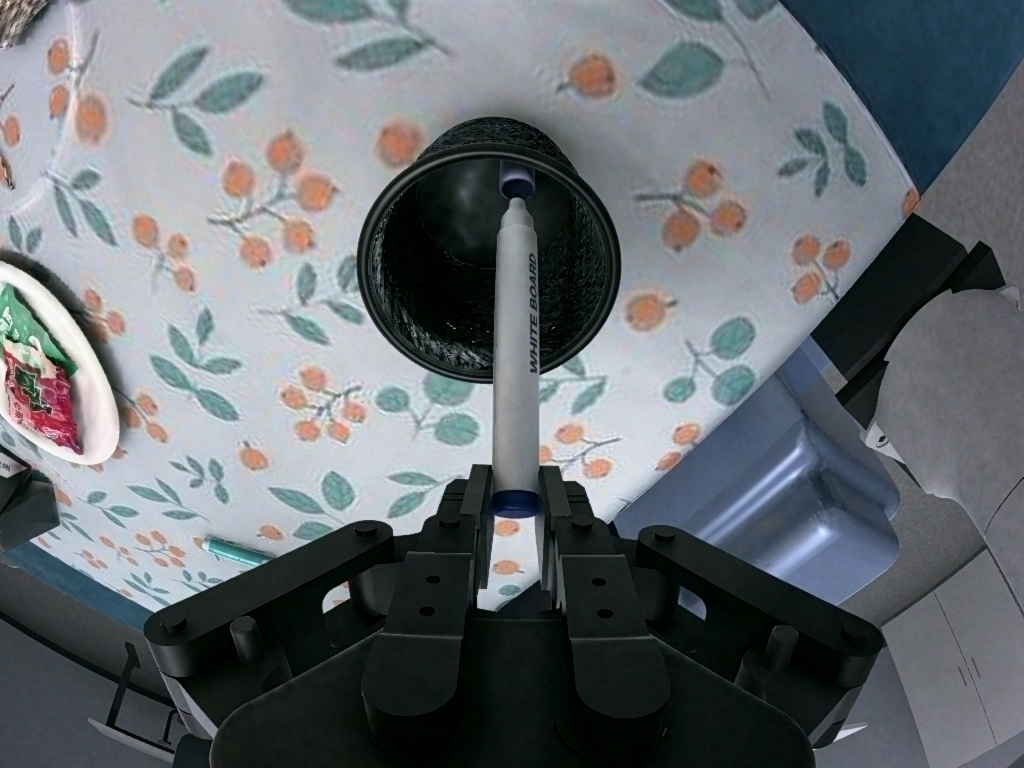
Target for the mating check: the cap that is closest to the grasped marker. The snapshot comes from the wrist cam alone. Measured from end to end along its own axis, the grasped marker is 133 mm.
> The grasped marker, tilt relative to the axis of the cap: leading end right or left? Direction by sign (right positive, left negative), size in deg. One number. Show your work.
Leading end at (517, 193)
50 mm back along its center line: (516, 285)
If it were straight, that would be at (518, 294)
The difference has a component of 1.7 px left
At about 2.74 px/mm, that's 1.7 / 2.74 = 0.6 mm
Its tail end leans asin(0.6 / 50) = 1° that way, so its leading end points right
=> 1

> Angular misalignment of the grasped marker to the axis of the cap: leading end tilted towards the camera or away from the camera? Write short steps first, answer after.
Leading end at (517, 193)
50 mm back along its center line: (516, 285)
If it were straight, that would be at (518, 294)
The difference has a component of 8.4 px towards the camera
At about 1.41 px/mm, that's 8.4 / 1.41 = 6.0 mm
Its tail end leans asin(6.0 / 50) = 7° that way, so its leading end points away from the camera
=> away

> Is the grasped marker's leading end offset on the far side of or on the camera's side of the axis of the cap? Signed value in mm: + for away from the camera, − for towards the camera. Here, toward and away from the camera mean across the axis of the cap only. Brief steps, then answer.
Leading end at (517, 193), cap at (517, 189)
Gap along the axis ≈ 9.1 mm
Pushed straight in, it lands at (516, 178)
Its miss has a component of 11.1 px towards the camera
Scale that way ≈ 1.53 px/mm
Offset = 11.1 / 1.53 = 7.3 mm
=> -7.3
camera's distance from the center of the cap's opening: 23.1 cm
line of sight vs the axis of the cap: 47°
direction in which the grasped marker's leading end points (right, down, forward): [0.01, -0.89, 0.46]
